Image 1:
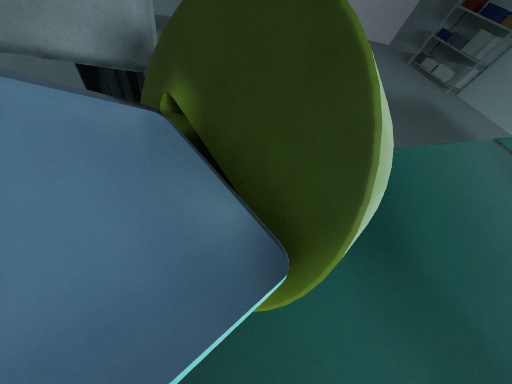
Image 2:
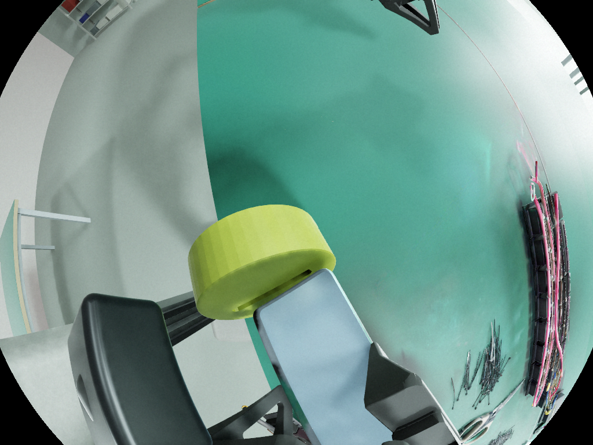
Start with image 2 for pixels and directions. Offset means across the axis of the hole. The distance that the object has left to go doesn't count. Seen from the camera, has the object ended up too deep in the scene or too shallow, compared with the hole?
Too shallow
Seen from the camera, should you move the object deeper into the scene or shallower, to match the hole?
Deeper
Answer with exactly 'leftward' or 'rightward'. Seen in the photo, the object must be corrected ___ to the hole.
leftward
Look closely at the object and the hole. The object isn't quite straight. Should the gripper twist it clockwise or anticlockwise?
clockwise
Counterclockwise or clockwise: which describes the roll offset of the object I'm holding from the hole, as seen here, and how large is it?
Counterclockwise, 8.1°.
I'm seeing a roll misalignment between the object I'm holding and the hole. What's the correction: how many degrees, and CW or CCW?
8.1° CW
